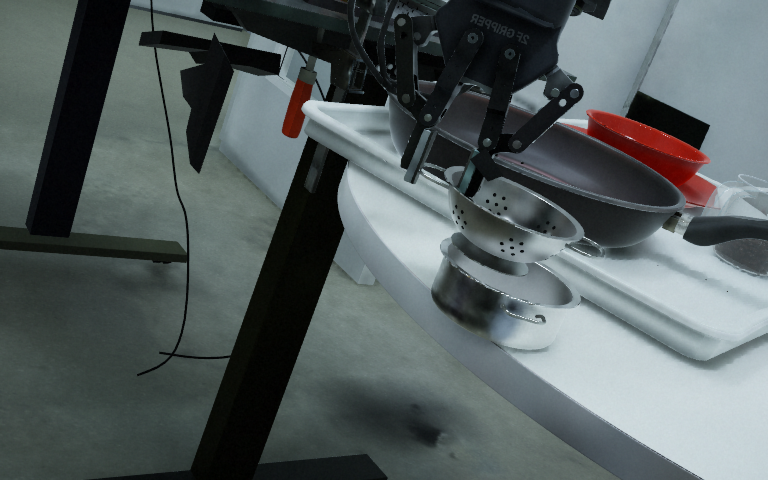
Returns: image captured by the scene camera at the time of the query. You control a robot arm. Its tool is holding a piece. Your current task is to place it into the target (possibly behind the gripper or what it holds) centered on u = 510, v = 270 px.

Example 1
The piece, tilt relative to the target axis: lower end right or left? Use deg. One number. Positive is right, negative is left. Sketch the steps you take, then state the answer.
Lower end at (489, 254)
30 mm back along its center line: (508, 215)
If it were straight, that would be at (506, 214)
The difference has a component of 2.5 px right
At about 1.52 px/mm, that's 2.5 / 1.52 = 1.6 mm
Its top leans asin(1.6 / 30) = 3° that way, so its lower end points left
=> -3
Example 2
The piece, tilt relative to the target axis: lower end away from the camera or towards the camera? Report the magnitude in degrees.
0 deg
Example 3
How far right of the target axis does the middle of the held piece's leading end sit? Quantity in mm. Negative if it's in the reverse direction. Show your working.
Lower end at (489, 254), target at (510, 270)
Gap along the axis ≈ 4.8 mm
Pushed straight in, it lands at (486, 260)
Its miss has a component of 25.8 px left
Scale that way ≈ 1.5 px/mm
Offset = 25.8 / 1.5 = 17.2 mm
=> -17.2
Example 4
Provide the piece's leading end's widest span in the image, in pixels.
85 px
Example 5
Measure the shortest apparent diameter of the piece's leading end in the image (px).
25 px
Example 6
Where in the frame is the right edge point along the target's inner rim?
(574, 297)
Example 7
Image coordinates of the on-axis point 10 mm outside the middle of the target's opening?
(516, 257)
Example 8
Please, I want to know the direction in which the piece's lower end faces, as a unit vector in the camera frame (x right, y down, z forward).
[-0.38, 0.86, 0.33]
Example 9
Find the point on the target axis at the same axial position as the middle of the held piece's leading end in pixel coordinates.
(513, 264)
